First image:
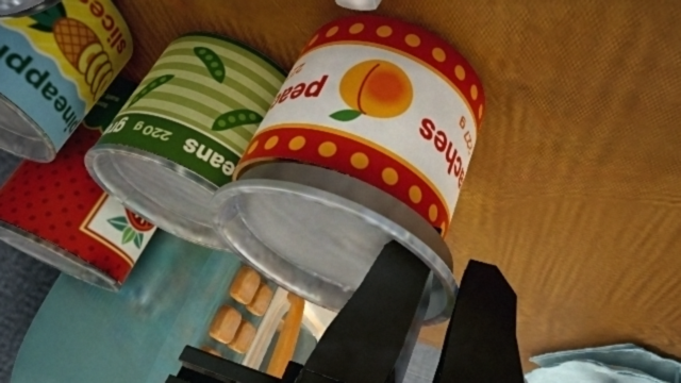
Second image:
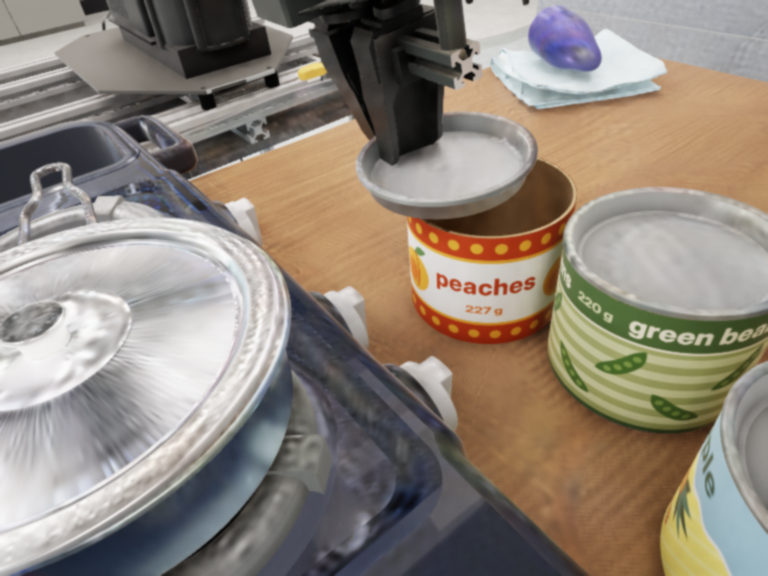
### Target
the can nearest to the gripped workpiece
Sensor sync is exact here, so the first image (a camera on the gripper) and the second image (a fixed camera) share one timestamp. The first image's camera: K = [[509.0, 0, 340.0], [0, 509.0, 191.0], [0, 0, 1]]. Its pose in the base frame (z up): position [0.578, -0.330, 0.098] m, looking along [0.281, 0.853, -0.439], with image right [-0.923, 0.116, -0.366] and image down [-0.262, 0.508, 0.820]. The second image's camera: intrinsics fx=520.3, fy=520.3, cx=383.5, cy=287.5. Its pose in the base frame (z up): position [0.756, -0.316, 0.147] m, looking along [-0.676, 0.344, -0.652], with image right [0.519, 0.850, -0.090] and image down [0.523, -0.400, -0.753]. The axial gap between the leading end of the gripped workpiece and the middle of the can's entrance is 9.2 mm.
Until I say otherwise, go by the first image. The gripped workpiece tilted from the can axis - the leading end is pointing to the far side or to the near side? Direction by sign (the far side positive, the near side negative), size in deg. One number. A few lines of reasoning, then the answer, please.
If it were straight, the gripped workpiece would be seen about 69° from end-on
It's seen about 65° from end-on
Its tail end leans 69 - 65 = 4° to the near side, so its leading end points to the far side
Final answer: 4
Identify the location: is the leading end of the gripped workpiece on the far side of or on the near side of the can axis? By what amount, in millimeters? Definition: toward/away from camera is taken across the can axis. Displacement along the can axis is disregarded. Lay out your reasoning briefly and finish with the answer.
The first image: leading end at (340, 236), can at (332, 223)
The second image: leading end at (446, 173), can at (489, 190)
Let g be the gap along the axis, d the offset away from the first image's camera, and s the offset to the right in the first image
s ≈ 3.5 mm
In the first image it looks 2.2 mm out along the axis: 0.92 g + 0.38 d = 2.2
In the second image it looks -16.4 mm across the axis (right is positive): 0.91 d - 0.42 s = -16.4
Solving: g = 9.2 mm, d = -16.4 mm
Final answer: Near side, 16.4 mm
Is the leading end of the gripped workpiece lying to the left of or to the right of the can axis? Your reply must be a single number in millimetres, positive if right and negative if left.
3.5
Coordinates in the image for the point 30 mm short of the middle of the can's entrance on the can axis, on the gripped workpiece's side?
(291, 316)
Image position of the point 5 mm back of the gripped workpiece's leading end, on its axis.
(333, 252)
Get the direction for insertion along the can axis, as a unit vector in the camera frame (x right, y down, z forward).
[0.37, -0.82, 0.44]
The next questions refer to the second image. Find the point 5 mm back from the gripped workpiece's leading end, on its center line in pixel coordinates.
(445, 161)
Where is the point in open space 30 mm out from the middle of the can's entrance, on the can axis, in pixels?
(492, 115)
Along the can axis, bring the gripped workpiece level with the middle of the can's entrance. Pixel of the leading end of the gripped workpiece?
(446, 194)
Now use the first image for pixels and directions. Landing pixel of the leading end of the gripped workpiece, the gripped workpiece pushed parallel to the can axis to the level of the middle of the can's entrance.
(352, 207)
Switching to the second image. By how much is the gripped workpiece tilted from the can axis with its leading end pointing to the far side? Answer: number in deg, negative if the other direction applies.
2
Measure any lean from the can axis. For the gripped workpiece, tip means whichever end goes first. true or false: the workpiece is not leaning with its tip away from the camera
false
